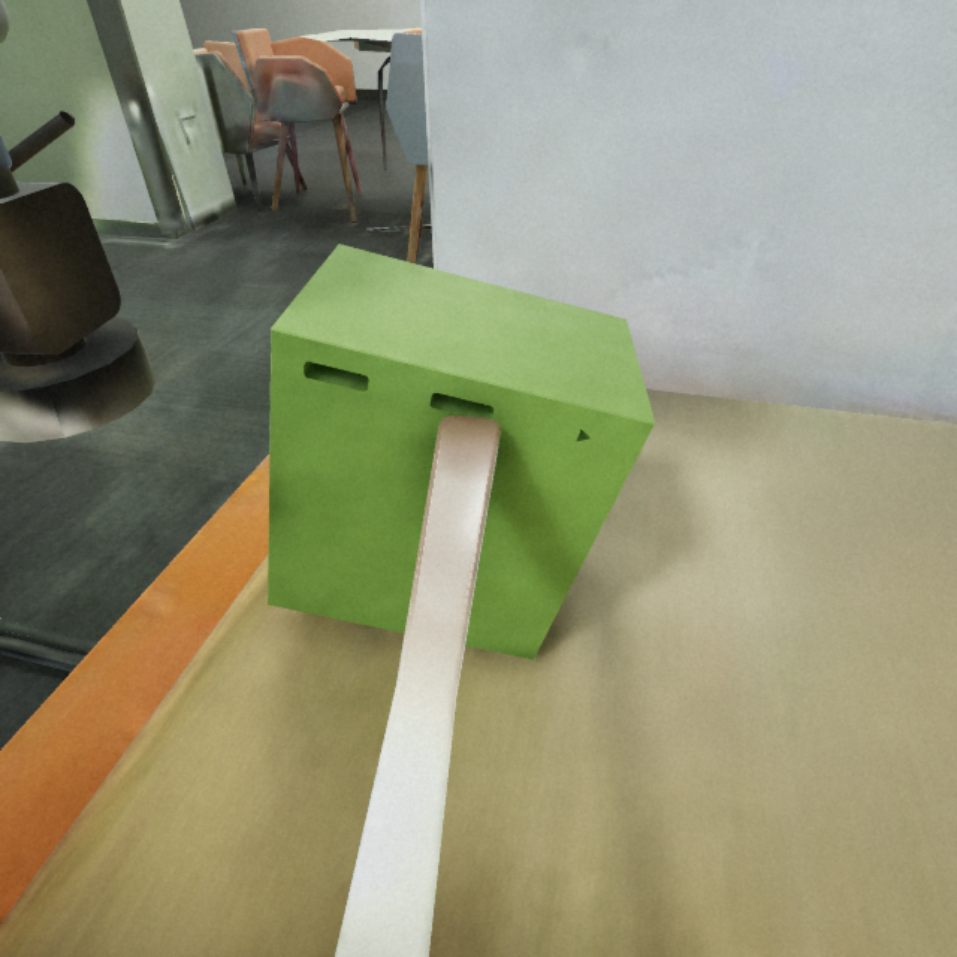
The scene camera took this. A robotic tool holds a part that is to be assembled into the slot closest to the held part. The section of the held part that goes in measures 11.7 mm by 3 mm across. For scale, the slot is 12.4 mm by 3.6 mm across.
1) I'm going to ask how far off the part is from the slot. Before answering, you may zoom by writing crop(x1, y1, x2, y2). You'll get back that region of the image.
crop(380, 370, 590, 580)
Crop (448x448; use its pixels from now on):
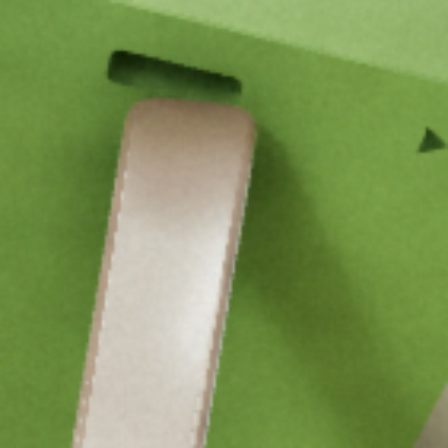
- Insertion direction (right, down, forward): [0.08, -0.63, 0.78]
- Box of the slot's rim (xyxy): [106, 50, 242, 109]
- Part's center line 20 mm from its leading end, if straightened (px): [172, 250]
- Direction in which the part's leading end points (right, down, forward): [0.08, -0.60, 0.79]

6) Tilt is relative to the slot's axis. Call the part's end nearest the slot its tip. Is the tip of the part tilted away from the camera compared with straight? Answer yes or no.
yes

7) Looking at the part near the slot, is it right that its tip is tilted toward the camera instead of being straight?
No

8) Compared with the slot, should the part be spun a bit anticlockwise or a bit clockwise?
clockwise

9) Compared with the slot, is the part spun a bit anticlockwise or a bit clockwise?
anticlockwise
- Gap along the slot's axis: 1 mm

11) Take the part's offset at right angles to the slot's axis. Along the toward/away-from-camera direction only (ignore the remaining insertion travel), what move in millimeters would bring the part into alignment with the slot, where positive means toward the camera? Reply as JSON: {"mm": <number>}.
{"mm": 2}

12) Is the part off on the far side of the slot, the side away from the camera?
Yes
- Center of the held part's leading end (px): [193, 111]
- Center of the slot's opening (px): [174, 80]
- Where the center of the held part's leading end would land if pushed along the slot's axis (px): [194, 104]
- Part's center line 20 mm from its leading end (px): [171, 245]
